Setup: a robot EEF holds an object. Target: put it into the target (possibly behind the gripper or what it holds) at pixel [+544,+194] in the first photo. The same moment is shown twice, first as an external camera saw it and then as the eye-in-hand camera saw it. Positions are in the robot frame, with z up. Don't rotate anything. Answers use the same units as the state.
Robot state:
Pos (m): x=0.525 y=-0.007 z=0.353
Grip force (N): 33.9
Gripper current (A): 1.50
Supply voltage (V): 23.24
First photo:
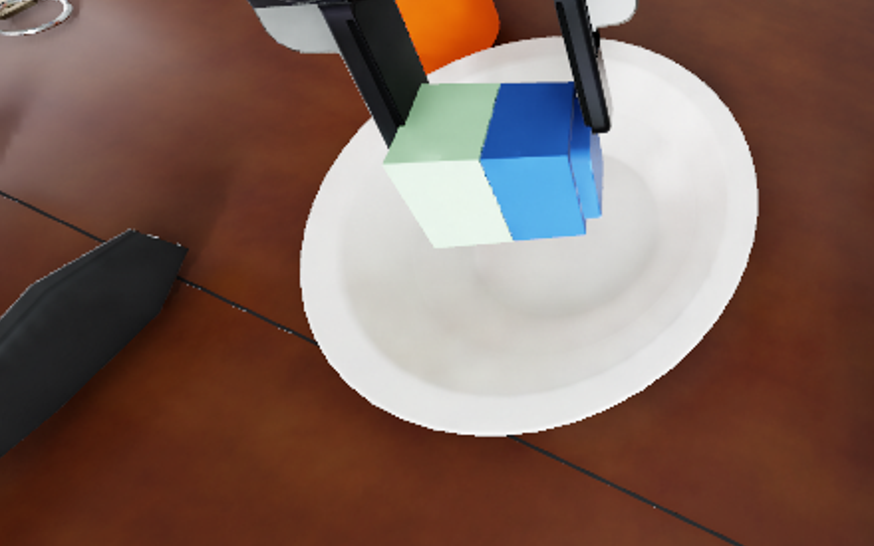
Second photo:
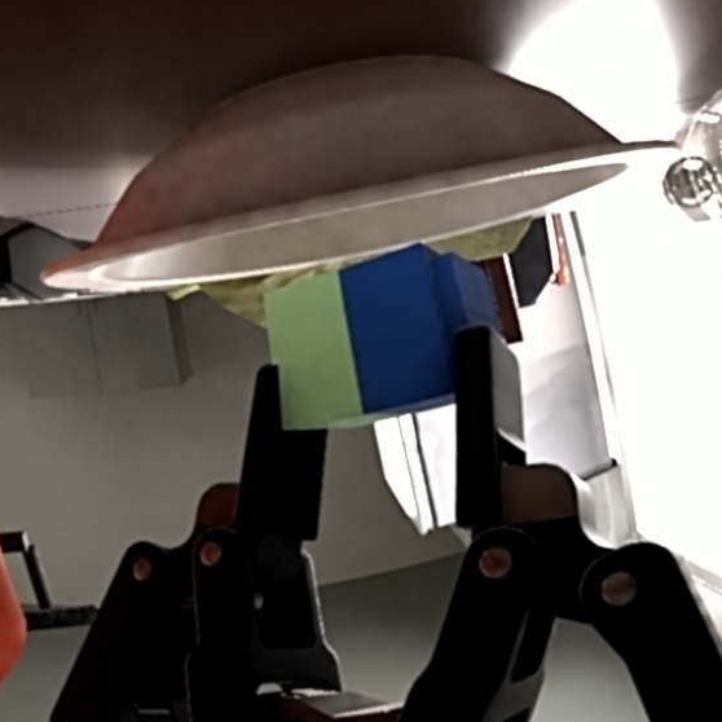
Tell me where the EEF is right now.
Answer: x=0.525 y=-0.007 z=0.353
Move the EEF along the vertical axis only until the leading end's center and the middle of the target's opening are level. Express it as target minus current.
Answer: x=0.000 y=0.000 z=-0.009
